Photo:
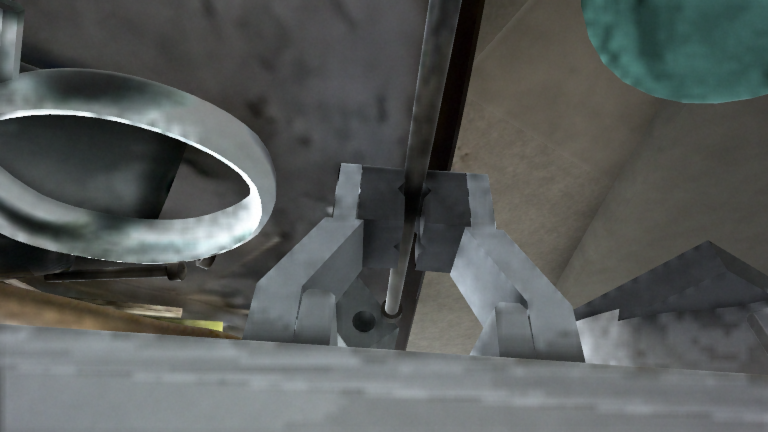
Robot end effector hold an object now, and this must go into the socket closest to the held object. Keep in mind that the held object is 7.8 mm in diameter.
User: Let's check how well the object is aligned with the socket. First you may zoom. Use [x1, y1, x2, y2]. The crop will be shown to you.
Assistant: [330, 260, 440, 370]
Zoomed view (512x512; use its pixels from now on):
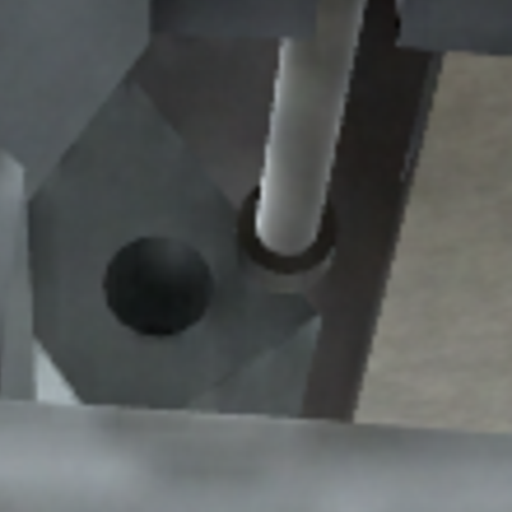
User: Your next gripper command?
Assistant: Tilt the object's back end 7° away from the camera, pivoting on its leading end. Move the object 9.5 mm left and 3.2 mm toward the camera. Then guide it straight in.
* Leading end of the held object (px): (284,245)
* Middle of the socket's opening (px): (158,285)
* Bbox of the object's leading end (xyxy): [234, 198, 333, 293]
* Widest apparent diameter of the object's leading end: 100 px
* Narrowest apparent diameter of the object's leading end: 93 px
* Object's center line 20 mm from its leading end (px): (301,143)
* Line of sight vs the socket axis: 27°
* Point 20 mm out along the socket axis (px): (169,157)
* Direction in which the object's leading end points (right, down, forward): [-0.05, 0.54, 0.84]
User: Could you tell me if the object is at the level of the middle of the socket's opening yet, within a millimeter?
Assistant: No
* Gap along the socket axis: 3.4 mm
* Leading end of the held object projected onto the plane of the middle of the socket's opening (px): (280,265)
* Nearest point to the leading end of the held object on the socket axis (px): (160,264)
